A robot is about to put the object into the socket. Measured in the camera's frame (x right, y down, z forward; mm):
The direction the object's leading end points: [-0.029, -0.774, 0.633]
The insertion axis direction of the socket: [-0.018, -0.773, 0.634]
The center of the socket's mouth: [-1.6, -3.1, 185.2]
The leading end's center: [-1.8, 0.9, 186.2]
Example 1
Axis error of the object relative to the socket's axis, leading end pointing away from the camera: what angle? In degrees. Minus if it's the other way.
-0.1
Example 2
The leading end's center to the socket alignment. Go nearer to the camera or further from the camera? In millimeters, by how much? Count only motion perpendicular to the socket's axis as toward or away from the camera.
3.3 mm nearer
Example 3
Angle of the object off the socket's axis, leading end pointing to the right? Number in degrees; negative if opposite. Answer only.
-0.6
